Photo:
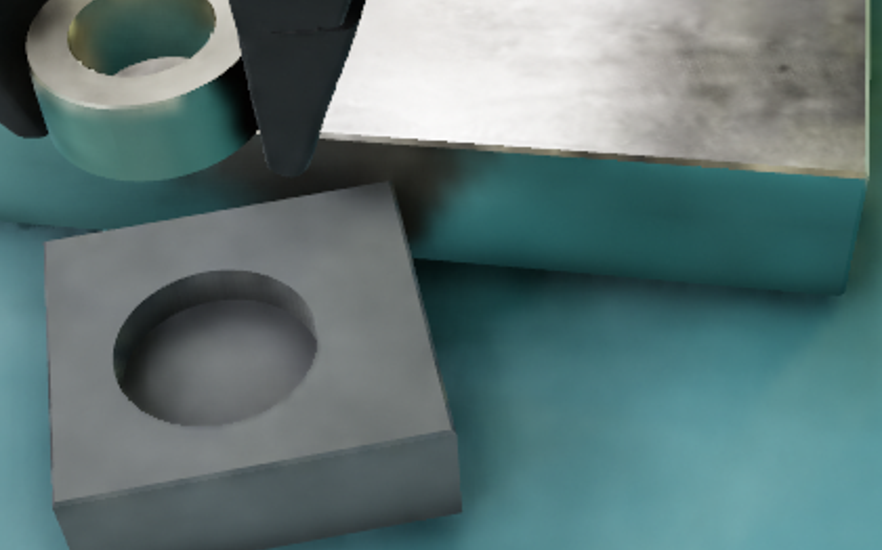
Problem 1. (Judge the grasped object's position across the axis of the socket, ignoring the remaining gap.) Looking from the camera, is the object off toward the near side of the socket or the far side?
Near side
